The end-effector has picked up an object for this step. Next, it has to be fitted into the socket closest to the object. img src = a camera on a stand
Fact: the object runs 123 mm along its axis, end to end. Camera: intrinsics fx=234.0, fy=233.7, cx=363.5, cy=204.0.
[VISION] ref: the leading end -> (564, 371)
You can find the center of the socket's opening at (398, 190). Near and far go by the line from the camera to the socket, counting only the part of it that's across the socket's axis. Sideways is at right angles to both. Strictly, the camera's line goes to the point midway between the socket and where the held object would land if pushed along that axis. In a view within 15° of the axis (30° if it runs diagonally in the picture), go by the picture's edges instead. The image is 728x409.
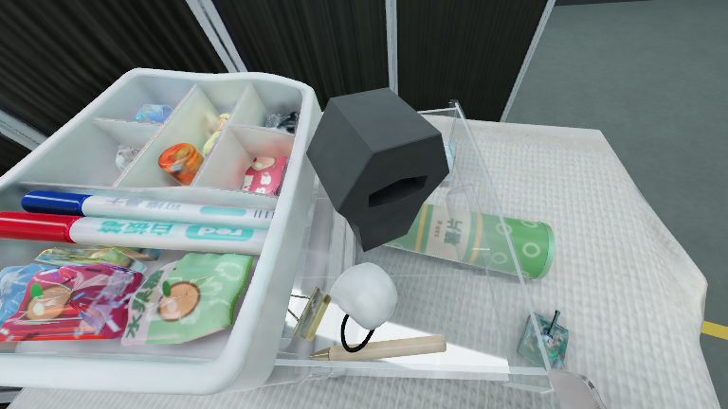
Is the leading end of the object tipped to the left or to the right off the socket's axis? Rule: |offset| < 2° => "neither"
right
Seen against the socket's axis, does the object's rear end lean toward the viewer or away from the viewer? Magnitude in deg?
away, 6°
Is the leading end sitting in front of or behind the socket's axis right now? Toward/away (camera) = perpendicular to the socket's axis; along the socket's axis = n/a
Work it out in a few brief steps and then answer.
Leading end at (564, 371), socket at (398, 190)
Gap along the axis ≈ 101.4 mm
Pushed straight in, it lands at (402, 177)
Its miss has a component of 8.0 px toward the viewer
Scale that way ≈ 0.92 px/mm
Offset = 8.0 / 0.92 = 8.7 mm
=> in front
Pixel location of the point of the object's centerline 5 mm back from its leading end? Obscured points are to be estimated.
(573, 389)
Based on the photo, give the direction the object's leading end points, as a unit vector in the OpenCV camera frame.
[-0.24, -0.88, 0.41]
